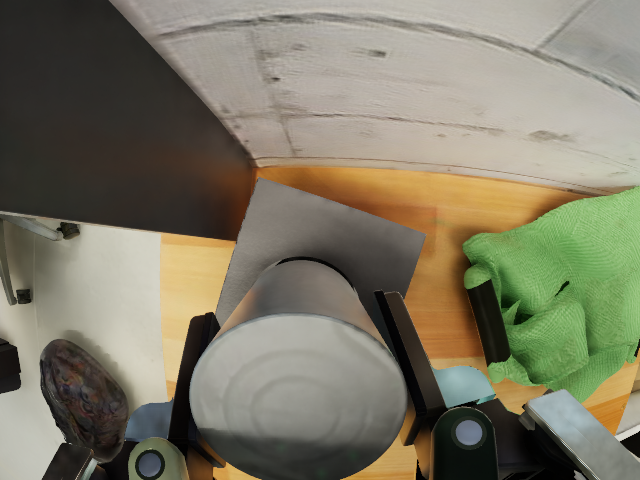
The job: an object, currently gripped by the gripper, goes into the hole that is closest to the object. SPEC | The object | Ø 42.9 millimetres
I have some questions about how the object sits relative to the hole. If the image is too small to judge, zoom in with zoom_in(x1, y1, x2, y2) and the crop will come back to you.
zoom_in(170, 160, 460, 450)
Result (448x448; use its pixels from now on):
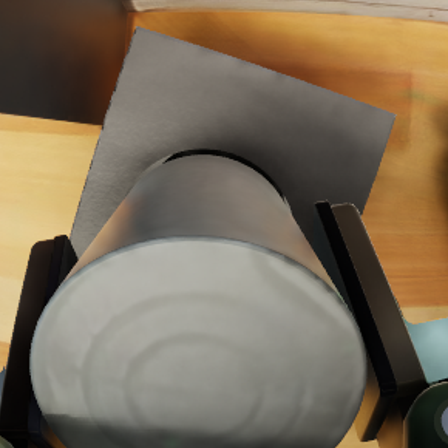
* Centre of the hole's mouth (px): (204, 239)
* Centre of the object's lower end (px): (203, 242)
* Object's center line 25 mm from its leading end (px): (201, 283)
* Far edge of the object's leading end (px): (175, 316)
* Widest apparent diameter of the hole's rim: 180 px
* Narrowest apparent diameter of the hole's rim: 171 px
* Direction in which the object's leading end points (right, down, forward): [-0.04, -0.08, 1.00]
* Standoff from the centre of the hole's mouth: 4 mm
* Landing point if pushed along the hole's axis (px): (205, 238)
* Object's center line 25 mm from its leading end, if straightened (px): (191, 275)
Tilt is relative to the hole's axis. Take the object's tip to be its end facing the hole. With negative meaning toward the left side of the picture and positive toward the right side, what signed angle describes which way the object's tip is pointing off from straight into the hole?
-5°
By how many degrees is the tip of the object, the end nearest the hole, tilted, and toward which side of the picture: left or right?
5° to the left
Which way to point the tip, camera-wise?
Away from the camera.
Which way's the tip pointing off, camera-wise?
Toward the camera.
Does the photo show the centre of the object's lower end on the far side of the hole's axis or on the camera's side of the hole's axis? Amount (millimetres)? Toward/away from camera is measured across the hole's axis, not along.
0 mm
